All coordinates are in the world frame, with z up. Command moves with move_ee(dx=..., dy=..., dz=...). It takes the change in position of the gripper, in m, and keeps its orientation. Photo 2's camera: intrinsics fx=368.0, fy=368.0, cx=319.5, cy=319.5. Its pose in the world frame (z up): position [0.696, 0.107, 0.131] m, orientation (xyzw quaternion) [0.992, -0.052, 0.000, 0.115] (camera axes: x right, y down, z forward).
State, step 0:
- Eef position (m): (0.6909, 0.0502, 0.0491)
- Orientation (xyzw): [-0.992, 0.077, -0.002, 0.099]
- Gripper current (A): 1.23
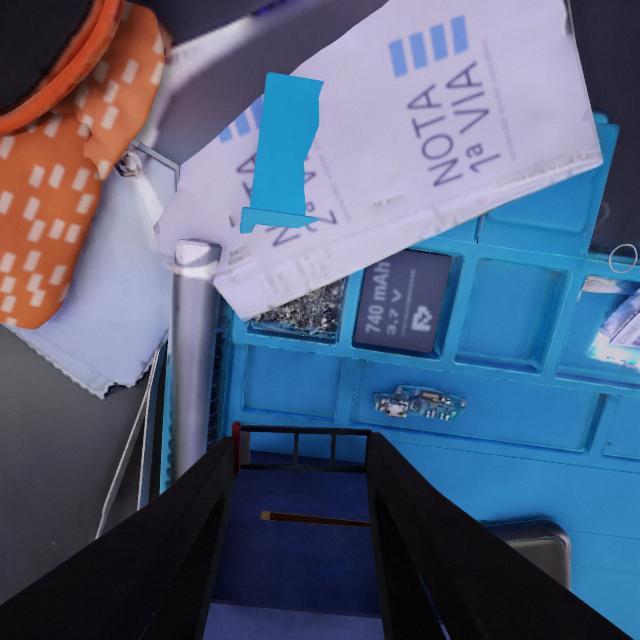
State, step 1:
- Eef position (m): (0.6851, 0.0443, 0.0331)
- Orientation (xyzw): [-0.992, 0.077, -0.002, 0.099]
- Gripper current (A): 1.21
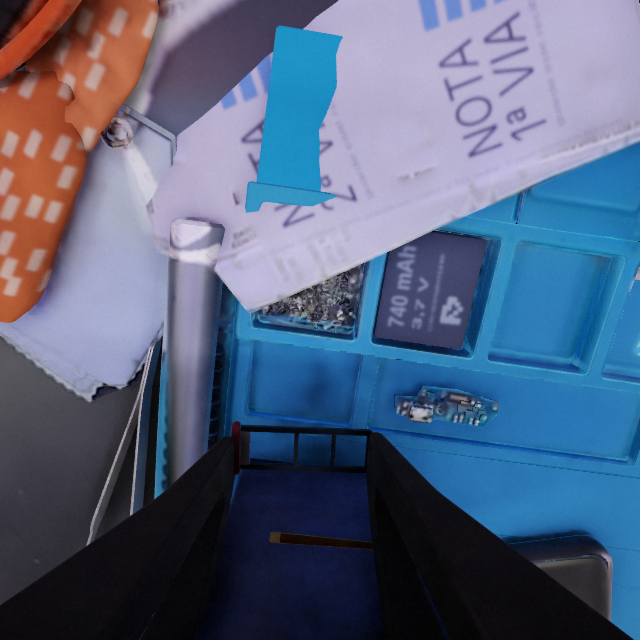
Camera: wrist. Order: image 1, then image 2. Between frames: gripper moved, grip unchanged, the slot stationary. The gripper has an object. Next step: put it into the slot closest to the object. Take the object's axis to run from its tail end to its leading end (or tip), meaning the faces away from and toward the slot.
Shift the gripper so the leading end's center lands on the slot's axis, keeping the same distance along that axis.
move_ee(dx=0.0168, dy=-0.0042, dz=0.0056)
